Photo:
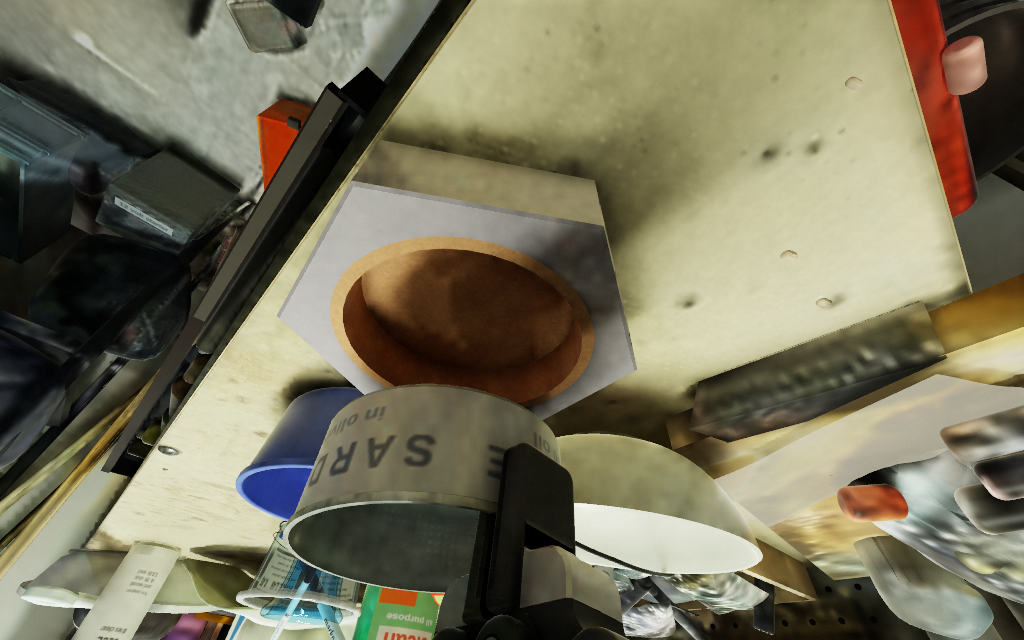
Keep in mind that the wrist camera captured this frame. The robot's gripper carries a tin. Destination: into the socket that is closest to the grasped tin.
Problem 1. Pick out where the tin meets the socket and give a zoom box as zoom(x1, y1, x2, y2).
zoom(250, 140, 750, 640)
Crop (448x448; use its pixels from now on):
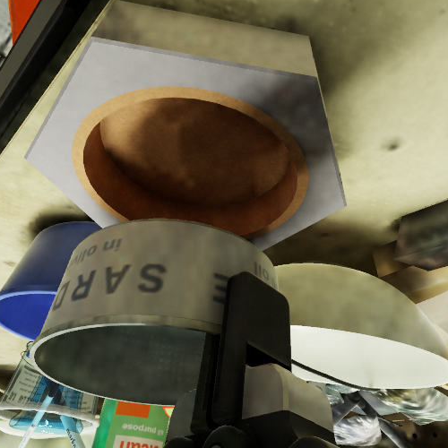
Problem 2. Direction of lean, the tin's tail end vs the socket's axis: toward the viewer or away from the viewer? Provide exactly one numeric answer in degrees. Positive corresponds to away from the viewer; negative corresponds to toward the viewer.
-3
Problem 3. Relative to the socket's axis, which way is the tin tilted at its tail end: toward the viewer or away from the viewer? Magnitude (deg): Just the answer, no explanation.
3 deg toward
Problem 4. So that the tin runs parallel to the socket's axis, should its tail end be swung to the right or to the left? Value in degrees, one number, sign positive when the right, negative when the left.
-1
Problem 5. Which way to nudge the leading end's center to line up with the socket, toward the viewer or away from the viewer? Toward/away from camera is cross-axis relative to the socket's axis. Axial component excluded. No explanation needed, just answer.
Toward
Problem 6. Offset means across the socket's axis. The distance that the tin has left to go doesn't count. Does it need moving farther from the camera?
No.
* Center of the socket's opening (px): [191, 183]
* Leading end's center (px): [176, 277]
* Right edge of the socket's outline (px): [292, 201]
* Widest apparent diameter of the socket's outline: 216 px
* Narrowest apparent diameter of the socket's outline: 138 px
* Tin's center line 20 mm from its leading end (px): [168, 328]
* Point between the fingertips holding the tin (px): [250, 292]
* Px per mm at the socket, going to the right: 2.5
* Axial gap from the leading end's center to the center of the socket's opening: 25.7 mm
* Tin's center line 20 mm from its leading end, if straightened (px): [167, 329]
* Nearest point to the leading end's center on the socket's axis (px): [180, 240]
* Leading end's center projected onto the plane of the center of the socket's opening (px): [186, 224]
